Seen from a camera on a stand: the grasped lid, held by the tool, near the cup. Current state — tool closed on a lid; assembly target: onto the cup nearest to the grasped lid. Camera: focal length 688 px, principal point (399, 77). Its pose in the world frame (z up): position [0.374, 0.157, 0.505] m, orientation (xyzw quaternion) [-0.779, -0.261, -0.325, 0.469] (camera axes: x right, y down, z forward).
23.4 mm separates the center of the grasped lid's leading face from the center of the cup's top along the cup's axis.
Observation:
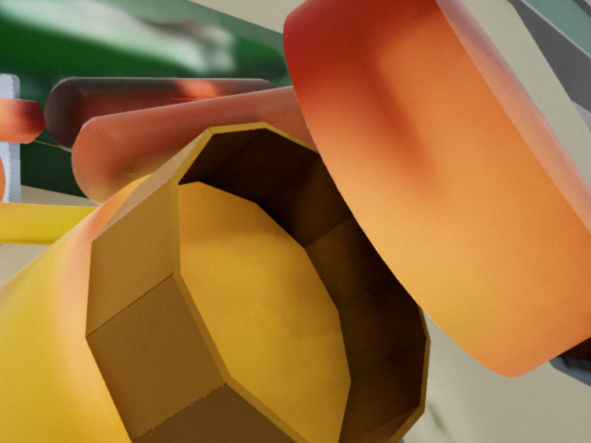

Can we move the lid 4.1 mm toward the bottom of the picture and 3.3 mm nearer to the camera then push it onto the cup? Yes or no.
No. Swing the lid's tail end 10 deg nearer to the camera, pivoting on its leading end. Then make that move, and slide it straight on.
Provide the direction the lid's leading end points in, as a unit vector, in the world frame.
[-0.09, -0.14, -0.99]
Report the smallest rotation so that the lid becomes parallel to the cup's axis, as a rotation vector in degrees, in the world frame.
[8, -5, 0]
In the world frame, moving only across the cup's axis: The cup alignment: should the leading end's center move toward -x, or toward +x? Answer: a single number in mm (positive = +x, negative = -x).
2.3
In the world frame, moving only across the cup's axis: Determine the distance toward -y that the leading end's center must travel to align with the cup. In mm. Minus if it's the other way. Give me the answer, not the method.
4.8
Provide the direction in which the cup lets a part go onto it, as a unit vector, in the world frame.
[0.00, 0.00, -1.00]
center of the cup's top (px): (317, 270)
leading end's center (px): (411, 180)
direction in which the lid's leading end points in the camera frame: [-0.81, 0.55, 0.19]
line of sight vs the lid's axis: 75 deg
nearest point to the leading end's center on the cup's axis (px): (417, 205)
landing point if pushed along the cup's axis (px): (314, 244)
